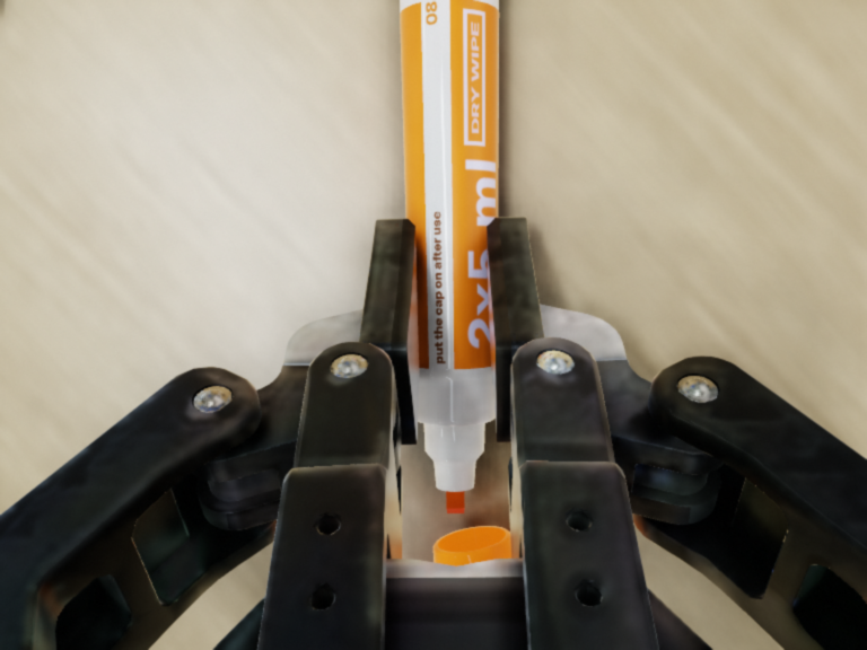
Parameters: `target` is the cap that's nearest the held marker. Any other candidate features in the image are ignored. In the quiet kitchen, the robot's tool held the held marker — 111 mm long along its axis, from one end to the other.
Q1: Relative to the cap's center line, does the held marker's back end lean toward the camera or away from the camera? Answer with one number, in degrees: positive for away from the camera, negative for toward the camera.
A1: -1.0
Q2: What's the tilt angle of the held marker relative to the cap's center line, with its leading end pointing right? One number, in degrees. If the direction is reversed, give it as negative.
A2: -9.2
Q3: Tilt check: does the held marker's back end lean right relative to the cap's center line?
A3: yes
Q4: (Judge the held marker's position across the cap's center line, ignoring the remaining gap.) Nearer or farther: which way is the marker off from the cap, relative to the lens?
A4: Farther
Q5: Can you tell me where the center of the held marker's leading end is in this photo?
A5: (455, 515)
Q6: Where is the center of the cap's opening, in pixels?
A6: (471, 539)
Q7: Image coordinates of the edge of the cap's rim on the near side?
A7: (474, 550)
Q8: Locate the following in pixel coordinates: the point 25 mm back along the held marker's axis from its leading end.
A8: (453, 386)
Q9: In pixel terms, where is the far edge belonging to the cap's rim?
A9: (469, 528)
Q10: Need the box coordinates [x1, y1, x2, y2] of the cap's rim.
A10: [438, 527, 505, 552]
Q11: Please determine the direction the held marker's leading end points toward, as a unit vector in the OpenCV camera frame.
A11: [0.01, 1.00, 0.07]
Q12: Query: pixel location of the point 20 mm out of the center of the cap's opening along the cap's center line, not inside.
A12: (453, 435)
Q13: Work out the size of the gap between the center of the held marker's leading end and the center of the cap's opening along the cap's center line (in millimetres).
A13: 4.0
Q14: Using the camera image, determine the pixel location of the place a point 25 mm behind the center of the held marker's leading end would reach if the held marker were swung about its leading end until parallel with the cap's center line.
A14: (432, 388)
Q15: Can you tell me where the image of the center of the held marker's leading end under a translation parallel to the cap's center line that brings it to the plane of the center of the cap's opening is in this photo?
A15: (459, 535)
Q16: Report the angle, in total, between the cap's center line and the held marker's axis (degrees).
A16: 9.3
